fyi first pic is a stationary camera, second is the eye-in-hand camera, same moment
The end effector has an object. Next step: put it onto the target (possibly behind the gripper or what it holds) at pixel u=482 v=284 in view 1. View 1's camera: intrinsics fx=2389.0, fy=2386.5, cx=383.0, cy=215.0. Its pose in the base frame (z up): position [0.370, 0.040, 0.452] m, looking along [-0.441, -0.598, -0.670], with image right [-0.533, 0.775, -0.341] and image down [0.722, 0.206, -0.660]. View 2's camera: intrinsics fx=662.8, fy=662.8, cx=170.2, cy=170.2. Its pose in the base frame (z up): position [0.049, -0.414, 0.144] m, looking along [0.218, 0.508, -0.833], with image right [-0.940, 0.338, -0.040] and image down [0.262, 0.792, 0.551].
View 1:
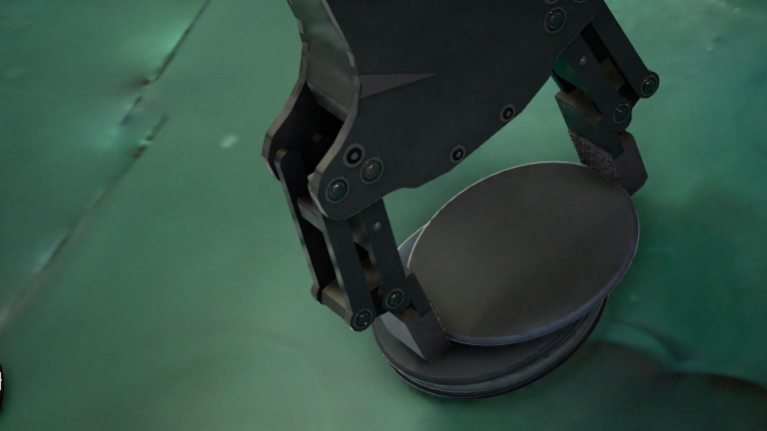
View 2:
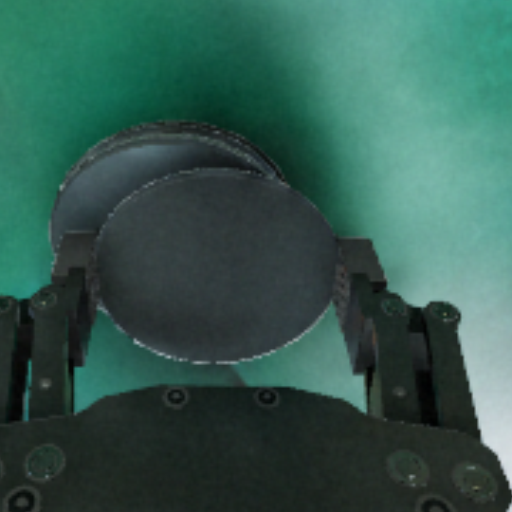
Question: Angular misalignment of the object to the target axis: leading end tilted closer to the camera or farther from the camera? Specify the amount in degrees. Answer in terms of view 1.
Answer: 1° closer
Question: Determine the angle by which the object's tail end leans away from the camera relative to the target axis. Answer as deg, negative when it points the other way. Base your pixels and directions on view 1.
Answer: 1
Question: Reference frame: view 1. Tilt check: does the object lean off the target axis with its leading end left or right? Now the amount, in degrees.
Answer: 0°
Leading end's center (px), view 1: (522, 254)
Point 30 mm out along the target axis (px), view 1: (445, 209)
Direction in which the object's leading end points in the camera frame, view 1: [0.35, 0.67, 0.65]
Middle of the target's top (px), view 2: (169, 245)
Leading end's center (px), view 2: (215, 271)
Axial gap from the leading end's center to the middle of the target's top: 4.1 mm
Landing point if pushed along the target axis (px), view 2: (215, 260)
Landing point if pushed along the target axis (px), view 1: (527, 265)
